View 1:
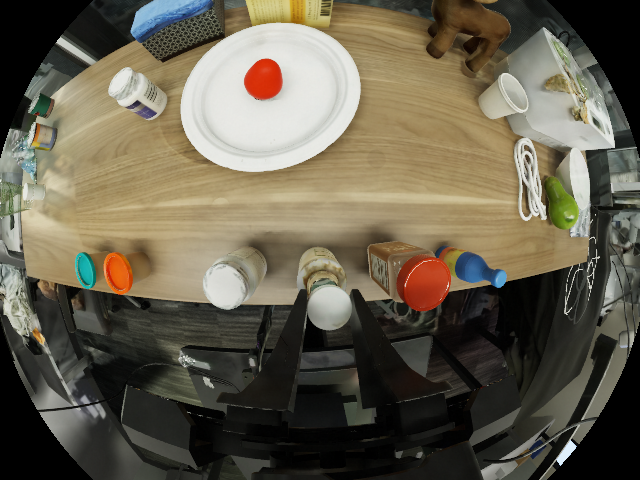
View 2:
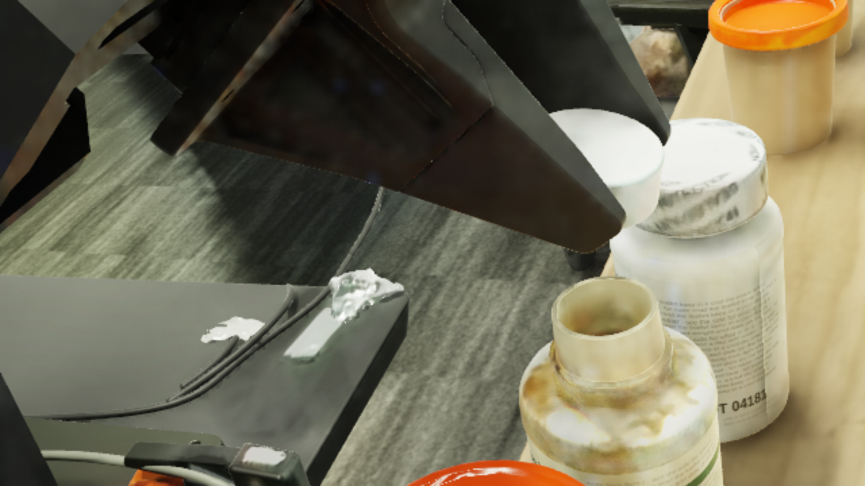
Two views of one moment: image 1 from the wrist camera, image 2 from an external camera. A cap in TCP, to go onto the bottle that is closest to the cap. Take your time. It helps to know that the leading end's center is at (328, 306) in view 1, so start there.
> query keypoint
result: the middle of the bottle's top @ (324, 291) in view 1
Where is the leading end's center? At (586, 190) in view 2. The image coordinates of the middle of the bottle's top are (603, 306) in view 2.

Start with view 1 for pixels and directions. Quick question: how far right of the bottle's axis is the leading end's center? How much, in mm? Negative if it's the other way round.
0.3
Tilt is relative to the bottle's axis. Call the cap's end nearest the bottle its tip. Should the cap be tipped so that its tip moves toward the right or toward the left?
Its tip should move toward the right.
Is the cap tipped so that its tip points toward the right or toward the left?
Its tip points toward the left.
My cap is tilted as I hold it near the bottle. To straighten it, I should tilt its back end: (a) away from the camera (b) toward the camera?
a
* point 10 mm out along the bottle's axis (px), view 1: (325, 296)
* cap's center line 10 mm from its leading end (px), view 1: (329, 308)
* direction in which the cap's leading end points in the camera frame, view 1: [-0.06, 0.15, 0.99]
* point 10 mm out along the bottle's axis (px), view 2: (598, 266)
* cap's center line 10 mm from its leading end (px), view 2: (593, 147)
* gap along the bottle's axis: 28.0 mm
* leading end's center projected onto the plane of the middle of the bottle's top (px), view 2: (603, 307)
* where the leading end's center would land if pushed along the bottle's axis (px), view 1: (324, 291)
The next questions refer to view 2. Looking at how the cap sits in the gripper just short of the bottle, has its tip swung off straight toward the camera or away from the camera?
Its tip has swung 5.3° away from the camera.
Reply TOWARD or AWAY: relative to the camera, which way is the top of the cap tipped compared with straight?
TOWARD
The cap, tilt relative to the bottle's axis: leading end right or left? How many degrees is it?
13.6° left
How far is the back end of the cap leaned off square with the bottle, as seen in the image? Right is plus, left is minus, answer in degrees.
13.6°
